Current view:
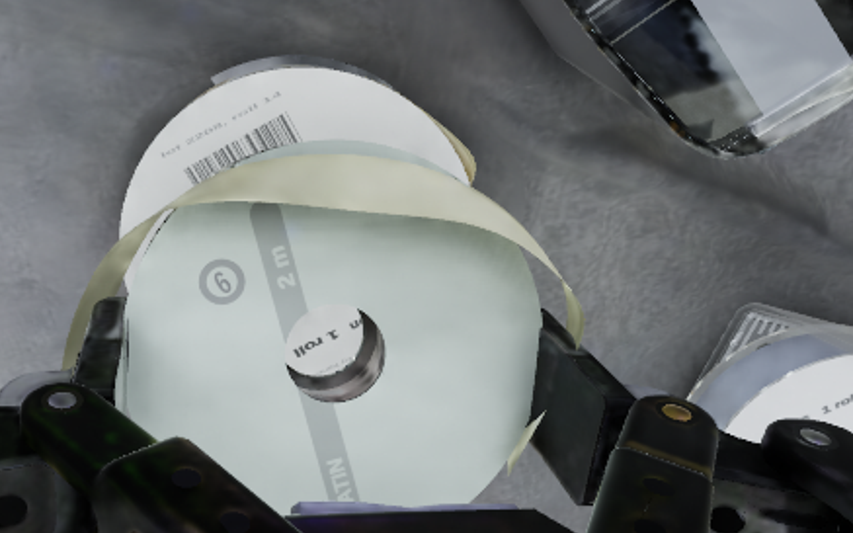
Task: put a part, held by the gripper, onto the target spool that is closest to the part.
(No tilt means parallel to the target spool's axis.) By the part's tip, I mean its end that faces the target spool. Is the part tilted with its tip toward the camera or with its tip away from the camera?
It's tilted 14.5° with its tip away from the camera.
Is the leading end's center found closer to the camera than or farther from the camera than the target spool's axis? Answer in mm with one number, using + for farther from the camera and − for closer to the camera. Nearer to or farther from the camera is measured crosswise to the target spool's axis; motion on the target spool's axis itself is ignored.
0
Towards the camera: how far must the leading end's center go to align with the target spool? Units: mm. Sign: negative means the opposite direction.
0
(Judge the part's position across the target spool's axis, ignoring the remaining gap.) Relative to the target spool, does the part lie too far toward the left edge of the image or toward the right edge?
It lies too far toward the left edge.
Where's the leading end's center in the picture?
[318, 331]
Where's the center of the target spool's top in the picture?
[299, 251]
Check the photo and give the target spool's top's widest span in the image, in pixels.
359 px
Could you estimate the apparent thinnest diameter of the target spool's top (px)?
334 px
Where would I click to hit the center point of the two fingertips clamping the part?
[316, 322]
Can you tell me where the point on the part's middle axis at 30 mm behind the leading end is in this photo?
[345, 367]
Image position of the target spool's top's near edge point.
[248, 75]
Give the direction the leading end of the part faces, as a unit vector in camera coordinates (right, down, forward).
[-0.07, -0.11, 0.99]
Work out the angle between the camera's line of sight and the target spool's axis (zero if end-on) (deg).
23.0°
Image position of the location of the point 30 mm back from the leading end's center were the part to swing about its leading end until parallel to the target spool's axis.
[339, 408]
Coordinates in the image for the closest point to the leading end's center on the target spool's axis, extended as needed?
[321, 329]
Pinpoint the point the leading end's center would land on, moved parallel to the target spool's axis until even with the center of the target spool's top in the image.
[296, 252]
